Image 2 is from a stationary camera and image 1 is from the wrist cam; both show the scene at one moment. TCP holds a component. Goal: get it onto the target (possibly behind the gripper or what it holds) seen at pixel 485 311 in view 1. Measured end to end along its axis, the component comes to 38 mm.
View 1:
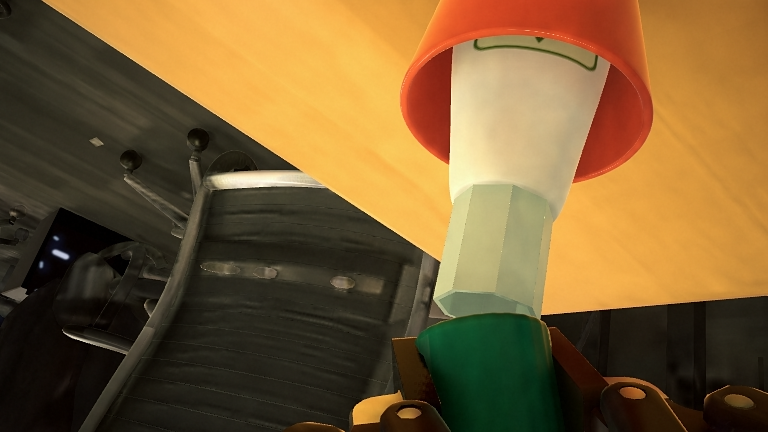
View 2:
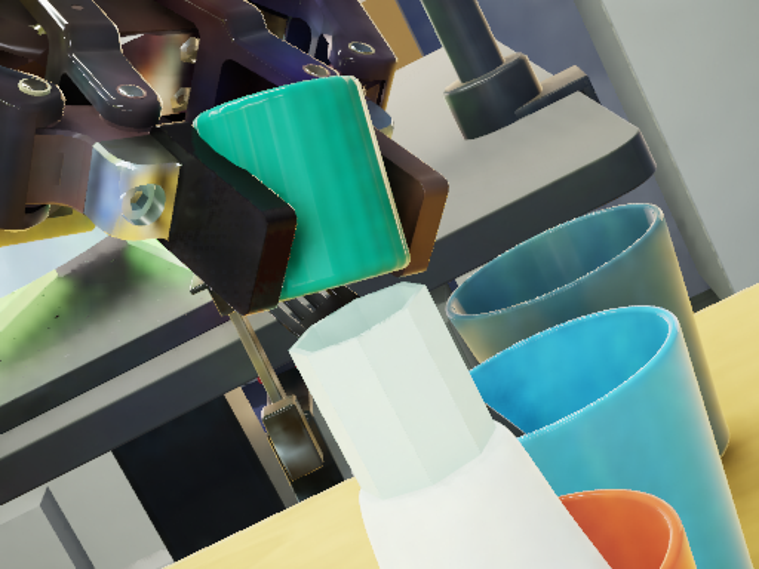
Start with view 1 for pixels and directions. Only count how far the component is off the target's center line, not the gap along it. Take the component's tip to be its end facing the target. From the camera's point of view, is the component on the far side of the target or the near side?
The near side

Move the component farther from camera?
Yes

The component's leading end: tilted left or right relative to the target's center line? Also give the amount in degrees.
17° left

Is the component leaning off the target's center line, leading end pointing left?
yes

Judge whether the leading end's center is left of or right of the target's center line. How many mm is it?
0 mm
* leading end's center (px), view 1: (480, 332)
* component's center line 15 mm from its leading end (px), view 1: (488, 390)
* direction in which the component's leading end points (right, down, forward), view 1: [-0.06, -0.88, 0.48]
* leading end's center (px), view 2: (325, 289)
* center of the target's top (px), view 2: (356, 317)
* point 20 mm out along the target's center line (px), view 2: (309, 226)
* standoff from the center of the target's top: 7 mm
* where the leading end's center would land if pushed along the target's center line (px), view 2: (342, 321)
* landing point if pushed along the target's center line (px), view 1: (484, 306)
